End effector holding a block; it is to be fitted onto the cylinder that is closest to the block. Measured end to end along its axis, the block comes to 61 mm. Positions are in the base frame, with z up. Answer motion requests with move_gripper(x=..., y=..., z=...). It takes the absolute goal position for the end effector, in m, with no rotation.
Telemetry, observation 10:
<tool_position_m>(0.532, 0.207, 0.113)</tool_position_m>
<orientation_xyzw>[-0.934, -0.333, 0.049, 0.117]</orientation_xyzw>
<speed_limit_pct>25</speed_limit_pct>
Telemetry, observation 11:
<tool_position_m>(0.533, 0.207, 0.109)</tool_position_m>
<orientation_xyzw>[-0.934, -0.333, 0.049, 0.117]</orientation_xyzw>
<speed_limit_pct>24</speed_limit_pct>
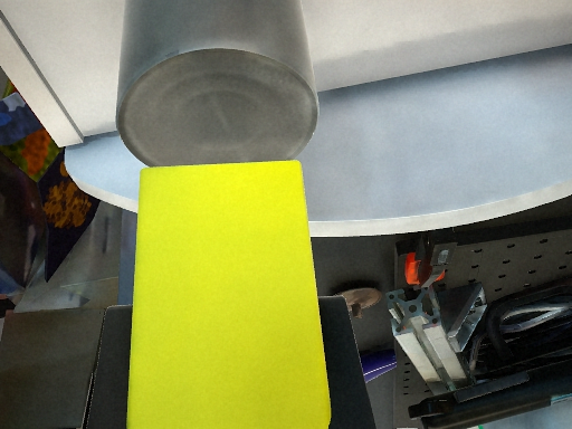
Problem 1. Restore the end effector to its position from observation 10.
move_gripper(x=0.532, y=0.207, z=0.113)

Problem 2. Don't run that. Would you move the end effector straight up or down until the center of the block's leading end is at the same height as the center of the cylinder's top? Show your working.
Now at (0.533, 0.207, 0.109)
Move by (0.000, 0.000, -0.021)
x: 0.533 + 0.000 = 0.533
y: 0.207 + 0.000 = 0.207
z: 0.109 - 0.021 = 0.088
Answer: move_gripper(x=0.533, y=0.207, z=0.088)

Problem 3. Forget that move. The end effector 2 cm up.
move_gripper(x=0.533, y=0.207, z=0.129)
